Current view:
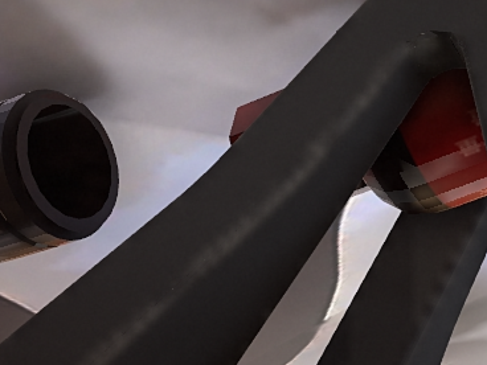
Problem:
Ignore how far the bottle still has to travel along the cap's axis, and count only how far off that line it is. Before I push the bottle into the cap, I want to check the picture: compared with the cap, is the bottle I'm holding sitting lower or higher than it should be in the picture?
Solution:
lower
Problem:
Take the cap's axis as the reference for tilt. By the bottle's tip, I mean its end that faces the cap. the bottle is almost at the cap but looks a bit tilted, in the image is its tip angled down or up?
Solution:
its tip is angled down.
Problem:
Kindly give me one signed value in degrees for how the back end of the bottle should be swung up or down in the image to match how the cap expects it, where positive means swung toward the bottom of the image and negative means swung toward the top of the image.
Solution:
+4.6°
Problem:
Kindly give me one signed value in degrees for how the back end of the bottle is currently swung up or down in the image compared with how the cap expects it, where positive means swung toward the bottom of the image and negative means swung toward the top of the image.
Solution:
-4.6°
